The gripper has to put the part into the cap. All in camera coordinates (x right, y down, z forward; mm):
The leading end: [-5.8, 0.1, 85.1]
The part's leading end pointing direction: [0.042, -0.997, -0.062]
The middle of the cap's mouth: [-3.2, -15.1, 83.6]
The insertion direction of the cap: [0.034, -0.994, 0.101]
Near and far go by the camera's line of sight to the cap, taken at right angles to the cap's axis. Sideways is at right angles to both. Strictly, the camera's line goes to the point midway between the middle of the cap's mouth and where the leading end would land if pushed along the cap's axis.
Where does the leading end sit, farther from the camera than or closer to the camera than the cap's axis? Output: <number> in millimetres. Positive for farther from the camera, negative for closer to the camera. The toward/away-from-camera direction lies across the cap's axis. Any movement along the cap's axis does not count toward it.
+3.2
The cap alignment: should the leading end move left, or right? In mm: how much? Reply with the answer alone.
2.0 mm right
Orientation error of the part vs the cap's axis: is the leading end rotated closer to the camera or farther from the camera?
Closer
